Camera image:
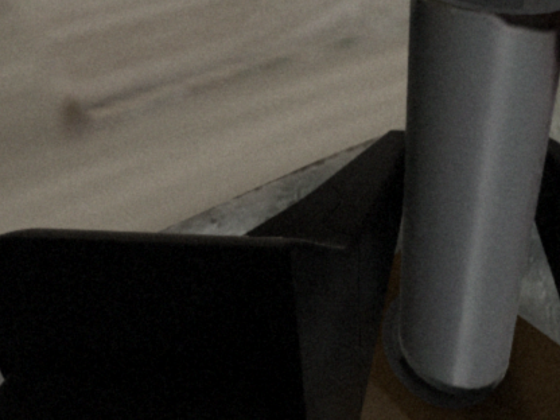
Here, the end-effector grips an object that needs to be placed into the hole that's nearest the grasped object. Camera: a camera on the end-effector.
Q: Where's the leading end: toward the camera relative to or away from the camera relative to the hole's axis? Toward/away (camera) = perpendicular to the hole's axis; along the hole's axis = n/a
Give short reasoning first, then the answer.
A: Leading end at [451, 344], hole at [441, 338]
Gap along the axis ≈ 7.7 mm
Pushed straight in, it lands at [451, 357]
Its miss has a component of 18.3 px toward the camera
Scale that way ≈ 3.39 px/mm
Offset = 18.3 / 3.39 = 5.4 mm
So: toward
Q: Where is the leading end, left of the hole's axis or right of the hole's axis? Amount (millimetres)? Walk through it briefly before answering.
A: Leading end at [451, 344], hole at [441, 338]
Gap along the axis ≈ 7.7 mm
Pushed straight in, it lands at [451, 357]
Its miss has a component of 9.8 px right
Scale that way ≈ 3.32 px/mm
Offset = 9.8 / 3.32 = 3.0 mm
So: right, 3.0 mm
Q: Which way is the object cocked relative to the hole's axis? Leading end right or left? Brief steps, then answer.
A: Leading end at [451, 344]
50 mm back along its center line: [466, 200]
If it were straight, that would be at [457, 227]
The difference has a component of 8.9 px right
At about 4.3 px/mm, that's 8.9 / 4.3 = 2.1 mm
Its back end leans asin(2.1 / 50) = 2° that way, so its leading end points left
So: left
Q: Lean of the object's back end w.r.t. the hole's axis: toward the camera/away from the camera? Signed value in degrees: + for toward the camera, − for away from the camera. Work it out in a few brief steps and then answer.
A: If it were straight, the object would be seen about 27° from end-on
It's seen about 38° from end-on
Its back end leans 38 - 27 = 11° away from the camera, so its leading end points toward the camera
So: -11
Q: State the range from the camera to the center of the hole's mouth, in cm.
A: 15.5 cm
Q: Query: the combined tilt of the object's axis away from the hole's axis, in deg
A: 11°
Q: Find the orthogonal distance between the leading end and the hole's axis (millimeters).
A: 6.2 mm
